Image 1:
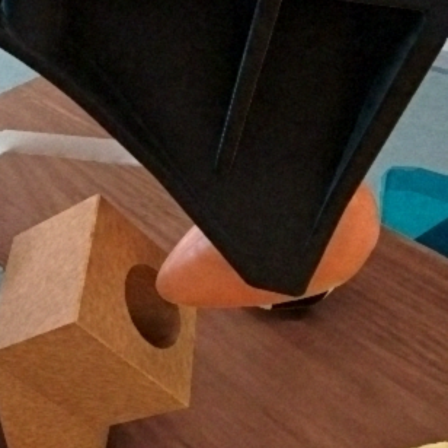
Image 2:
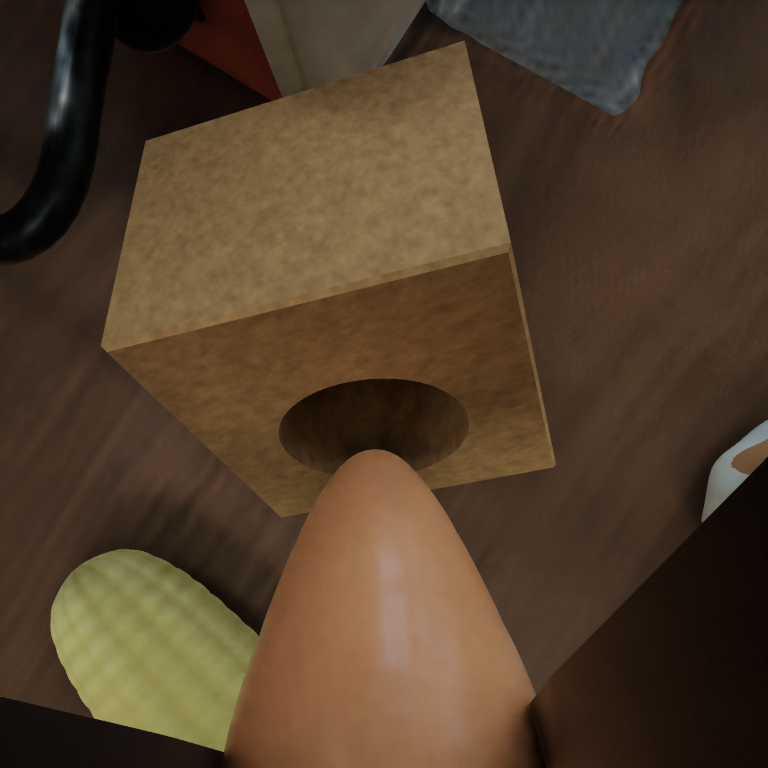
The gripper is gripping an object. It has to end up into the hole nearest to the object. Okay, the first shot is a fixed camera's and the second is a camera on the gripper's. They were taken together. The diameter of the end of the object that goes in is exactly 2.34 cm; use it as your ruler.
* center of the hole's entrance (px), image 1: (153, 305)
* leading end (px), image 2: (373, 456)
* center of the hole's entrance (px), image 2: (375, 433)
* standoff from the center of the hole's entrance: 5.4 mm
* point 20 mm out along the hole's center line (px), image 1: (215, 283)
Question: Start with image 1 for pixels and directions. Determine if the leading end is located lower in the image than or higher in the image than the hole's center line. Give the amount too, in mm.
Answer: 3.2 mm higher
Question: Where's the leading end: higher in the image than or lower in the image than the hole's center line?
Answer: higher
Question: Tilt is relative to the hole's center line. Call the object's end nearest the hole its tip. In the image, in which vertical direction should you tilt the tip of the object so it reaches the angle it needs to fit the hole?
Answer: Up
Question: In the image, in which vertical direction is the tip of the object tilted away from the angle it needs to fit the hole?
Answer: Down
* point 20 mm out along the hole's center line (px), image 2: (384, 587)
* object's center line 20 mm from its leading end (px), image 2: (382, 622)
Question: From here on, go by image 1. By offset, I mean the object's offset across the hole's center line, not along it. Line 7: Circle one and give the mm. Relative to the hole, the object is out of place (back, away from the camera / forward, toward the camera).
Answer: Forward, toward the camera, 2.3 mm
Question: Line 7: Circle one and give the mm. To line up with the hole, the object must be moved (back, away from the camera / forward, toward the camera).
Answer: Back, away from the camera, 2.3 mm
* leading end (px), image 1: (160, 290)
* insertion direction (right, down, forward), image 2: [-0.06, -0.82, 0.57]
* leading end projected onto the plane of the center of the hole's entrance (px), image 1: (144, 296)
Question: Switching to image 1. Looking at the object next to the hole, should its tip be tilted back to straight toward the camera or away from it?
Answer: Its tip should be tilted back toward the camera.
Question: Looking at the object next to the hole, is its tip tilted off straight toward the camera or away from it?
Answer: Its tip is tilted off away from the camera.
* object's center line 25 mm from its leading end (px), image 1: (239, 255)
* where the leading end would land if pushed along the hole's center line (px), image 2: (371, 417)
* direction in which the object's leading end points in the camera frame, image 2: [-0.05, -0.78, 0.63]
